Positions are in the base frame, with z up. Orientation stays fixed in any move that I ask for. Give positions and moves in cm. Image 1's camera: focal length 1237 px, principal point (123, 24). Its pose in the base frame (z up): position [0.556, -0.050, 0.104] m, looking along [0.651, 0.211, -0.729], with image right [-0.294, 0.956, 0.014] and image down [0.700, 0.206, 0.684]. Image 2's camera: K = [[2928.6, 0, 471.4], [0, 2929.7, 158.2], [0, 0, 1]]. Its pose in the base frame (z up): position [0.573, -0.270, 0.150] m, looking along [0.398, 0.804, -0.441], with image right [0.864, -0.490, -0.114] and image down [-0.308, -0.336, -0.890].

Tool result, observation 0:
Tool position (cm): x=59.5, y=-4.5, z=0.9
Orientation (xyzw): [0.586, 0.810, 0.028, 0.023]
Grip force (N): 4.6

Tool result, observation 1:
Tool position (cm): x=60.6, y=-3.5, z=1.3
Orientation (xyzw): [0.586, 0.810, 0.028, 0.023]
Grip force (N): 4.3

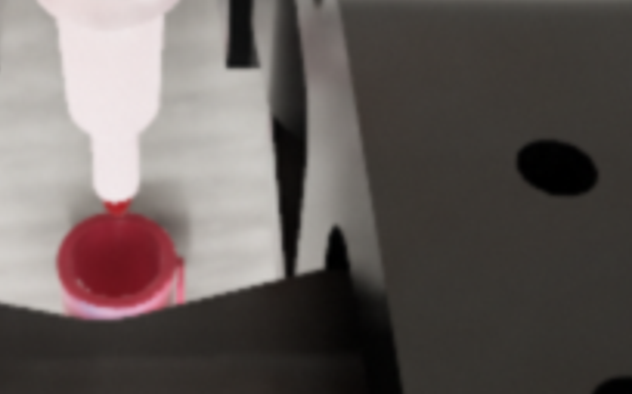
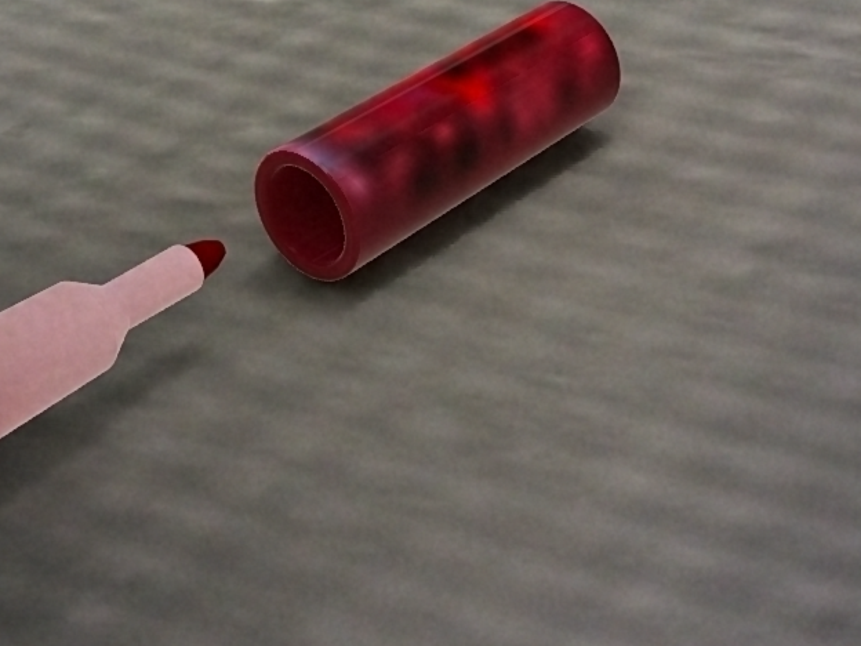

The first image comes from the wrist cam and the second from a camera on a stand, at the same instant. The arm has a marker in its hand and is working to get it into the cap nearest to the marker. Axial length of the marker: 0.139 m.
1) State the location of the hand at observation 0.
x=59.5, y=-4.5, z=0.9

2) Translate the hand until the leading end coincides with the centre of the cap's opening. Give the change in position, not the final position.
x=1.1, y=0.3, z=-0.2
